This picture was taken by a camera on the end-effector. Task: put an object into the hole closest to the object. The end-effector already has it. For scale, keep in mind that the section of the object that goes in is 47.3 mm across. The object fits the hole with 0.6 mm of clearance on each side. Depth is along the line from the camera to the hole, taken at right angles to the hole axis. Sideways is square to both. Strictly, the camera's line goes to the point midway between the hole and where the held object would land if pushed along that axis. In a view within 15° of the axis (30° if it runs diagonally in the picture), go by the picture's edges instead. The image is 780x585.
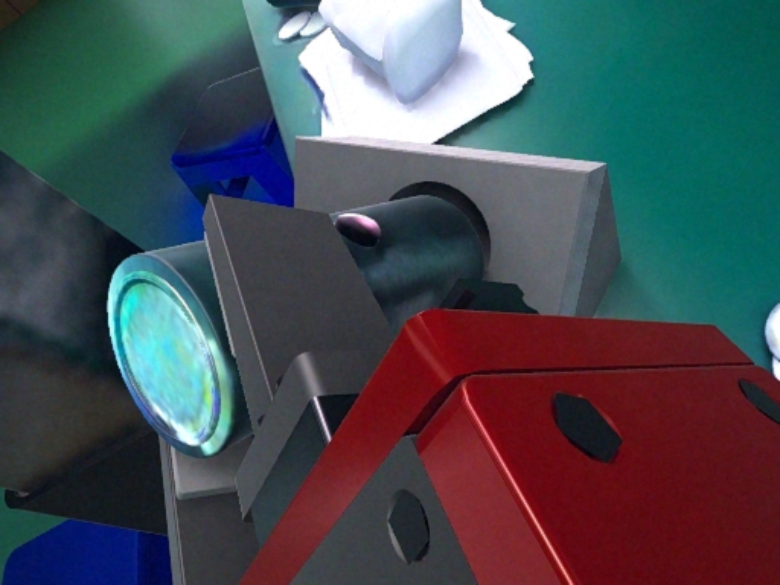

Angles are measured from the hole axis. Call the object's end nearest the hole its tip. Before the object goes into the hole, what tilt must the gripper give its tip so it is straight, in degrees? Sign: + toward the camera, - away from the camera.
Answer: -8°
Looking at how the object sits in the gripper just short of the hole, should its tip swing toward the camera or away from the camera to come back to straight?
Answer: Its tip should swing 8° away from the camera.
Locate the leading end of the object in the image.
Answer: (429, 257)
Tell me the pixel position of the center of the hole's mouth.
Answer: (429, 245)
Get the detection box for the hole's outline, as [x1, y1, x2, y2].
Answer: [374, 181, 491, 305]
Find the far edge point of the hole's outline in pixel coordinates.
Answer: (382, 269)
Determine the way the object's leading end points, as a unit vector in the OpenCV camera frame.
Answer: [0.59, -0.26, 0.76]
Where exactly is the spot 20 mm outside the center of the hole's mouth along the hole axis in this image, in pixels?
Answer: (407, 256)
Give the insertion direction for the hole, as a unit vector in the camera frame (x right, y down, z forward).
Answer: [0.47, -0.26, 0.84]
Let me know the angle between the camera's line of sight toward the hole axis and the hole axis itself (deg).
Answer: 26 deg
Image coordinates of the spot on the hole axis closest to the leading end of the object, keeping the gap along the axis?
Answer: (426, 247)
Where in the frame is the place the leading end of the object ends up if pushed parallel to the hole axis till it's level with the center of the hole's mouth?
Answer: (433, 255)
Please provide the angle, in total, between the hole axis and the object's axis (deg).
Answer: 9 deg
